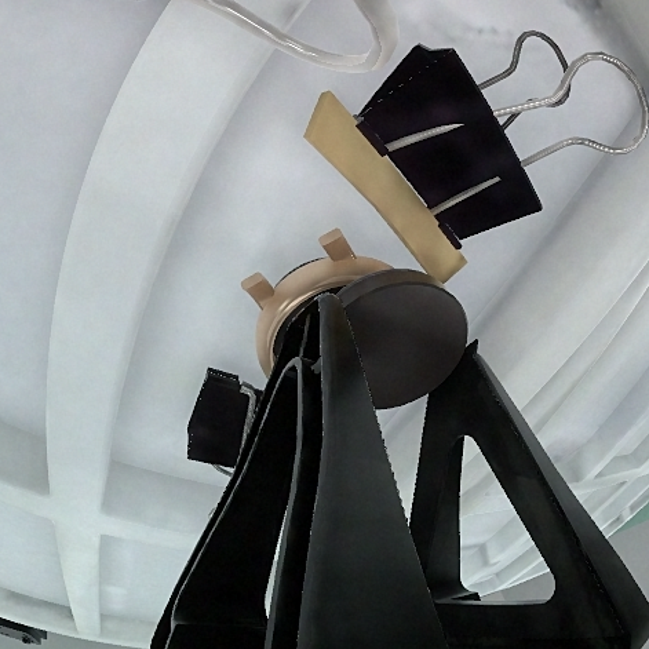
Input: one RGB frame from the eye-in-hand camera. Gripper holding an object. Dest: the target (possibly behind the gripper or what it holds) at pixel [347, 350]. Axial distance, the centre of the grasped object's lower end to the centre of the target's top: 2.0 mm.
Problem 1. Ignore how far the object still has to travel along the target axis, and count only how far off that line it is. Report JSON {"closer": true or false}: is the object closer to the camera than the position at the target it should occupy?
{"closer": true}
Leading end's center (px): (386, 335)
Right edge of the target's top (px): (424, 316)
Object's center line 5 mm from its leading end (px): (394, 348)
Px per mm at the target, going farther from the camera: 3.3
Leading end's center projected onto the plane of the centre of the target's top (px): (384, 330)
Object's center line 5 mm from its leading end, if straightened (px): (393, 348)
